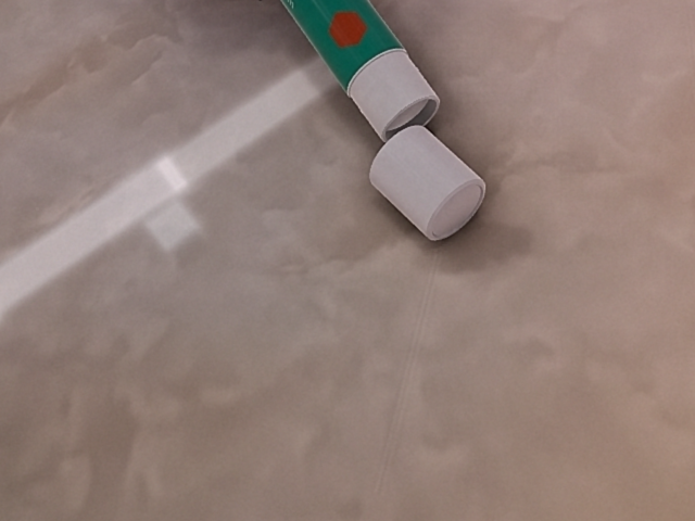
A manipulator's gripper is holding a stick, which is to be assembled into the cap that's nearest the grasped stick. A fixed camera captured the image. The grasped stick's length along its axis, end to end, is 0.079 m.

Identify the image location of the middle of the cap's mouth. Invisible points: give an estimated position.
(399, 157)
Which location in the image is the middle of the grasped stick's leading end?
(411, 120)
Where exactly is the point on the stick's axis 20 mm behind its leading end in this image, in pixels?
(369, 63)
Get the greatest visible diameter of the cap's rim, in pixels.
73
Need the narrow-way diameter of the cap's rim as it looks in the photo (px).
35
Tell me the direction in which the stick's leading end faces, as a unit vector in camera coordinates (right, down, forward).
[0.53, 0.80, -0.28]
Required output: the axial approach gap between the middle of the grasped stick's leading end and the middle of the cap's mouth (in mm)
5.7
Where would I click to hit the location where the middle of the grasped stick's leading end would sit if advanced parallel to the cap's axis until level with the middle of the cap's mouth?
(425, 133)
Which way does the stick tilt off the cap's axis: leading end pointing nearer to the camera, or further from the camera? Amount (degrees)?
8° further
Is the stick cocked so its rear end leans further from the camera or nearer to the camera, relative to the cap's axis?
Nearer
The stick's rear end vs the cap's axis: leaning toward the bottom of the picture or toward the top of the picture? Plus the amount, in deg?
11° up
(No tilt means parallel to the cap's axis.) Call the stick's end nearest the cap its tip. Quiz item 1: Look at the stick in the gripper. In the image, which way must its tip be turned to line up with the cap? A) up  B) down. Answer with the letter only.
A
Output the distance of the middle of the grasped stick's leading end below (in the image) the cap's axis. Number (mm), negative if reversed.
-8.8
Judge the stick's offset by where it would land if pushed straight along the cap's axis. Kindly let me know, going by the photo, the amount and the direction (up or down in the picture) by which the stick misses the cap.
Up, 8.8 mm
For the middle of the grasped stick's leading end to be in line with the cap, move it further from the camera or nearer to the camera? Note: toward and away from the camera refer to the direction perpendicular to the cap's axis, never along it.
Nearer
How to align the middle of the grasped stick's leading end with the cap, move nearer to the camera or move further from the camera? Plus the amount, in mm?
2.1 mm nearer
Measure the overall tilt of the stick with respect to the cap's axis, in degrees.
14
